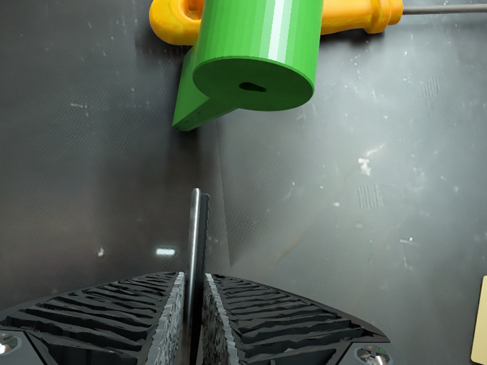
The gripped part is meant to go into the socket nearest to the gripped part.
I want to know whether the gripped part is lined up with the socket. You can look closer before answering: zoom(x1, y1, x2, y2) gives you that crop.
zoom(100, 20, 390, 310)
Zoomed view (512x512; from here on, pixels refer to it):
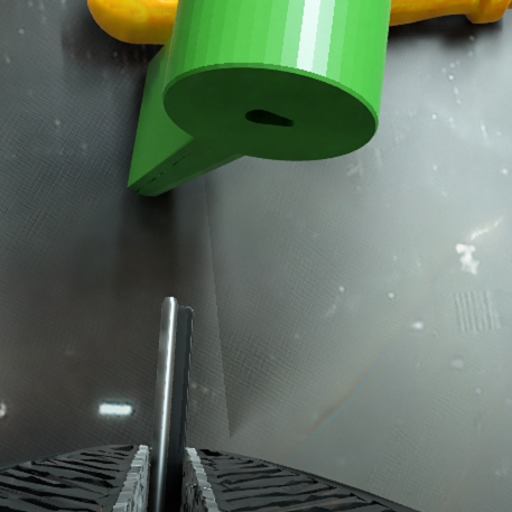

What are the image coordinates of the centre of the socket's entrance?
(269, 120)

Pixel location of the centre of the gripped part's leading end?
(178, 299)

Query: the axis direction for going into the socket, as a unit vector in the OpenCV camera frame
[0.13, -0.97, 0.21]

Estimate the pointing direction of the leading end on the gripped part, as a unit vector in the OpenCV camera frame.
[0.05, -0.98, 0.21]

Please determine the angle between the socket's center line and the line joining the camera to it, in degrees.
66.0°

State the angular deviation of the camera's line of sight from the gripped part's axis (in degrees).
78.9°

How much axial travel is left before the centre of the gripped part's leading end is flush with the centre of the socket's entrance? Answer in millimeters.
32.0 mm

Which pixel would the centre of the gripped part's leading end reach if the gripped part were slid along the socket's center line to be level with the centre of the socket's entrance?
(208, 108)

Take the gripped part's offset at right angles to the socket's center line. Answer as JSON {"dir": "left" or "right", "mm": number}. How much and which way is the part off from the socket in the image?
{"dir": "left", "mm": 10.1}

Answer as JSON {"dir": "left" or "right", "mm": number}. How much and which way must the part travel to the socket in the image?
{"dir": "right", "mm": 10.1}

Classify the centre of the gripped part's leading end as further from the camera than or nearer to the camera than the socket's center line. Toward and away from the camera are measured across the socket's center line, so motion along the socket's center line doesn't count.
Nearer

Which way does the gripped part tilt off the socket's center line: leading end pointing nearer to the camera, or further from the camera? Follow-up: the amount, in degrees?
Further, 0.4°

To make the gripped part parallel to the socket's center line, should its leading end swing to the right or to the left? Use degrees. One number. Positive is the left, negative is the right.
-4.6
